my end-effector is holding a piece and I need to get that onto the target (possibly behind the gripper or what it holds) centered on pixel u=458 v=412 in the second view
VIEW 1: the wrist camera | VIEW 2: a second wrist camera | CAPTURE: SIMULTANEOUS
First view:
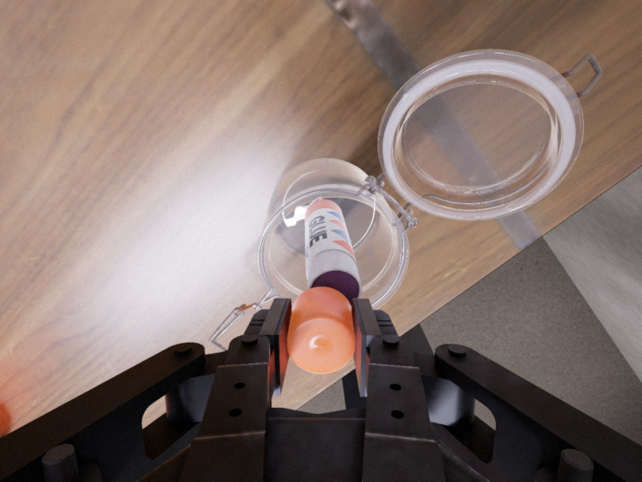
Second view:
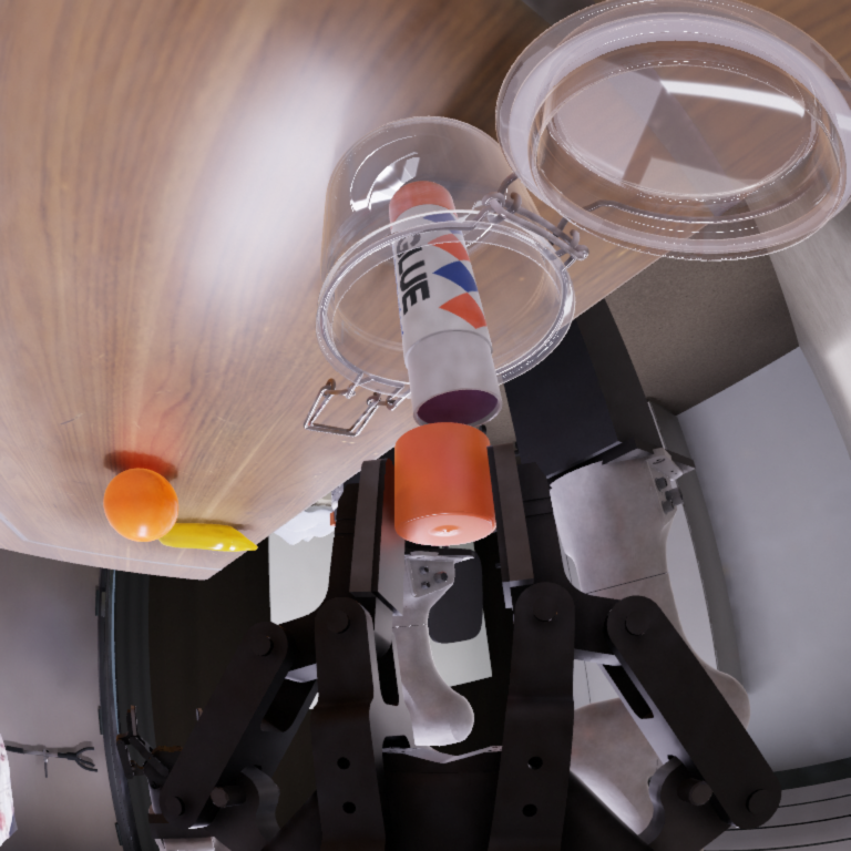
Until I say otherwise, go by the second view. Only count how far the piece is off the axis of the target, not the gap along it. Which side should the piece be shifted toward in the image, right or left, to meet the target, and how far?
Right, 5.9 mm

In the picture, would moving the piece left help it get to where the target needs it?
No

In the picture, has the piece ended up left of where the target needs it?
Yes

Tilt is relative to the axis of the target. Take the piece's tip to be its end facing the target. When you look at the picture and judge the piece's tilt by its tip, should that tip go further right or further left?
The tip should go further left.

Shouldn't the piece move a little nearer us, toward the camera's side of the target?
Yes

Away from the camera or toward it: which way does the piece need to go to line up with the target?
toward

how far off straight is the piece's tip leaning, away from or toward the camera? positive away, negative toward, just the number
+7°
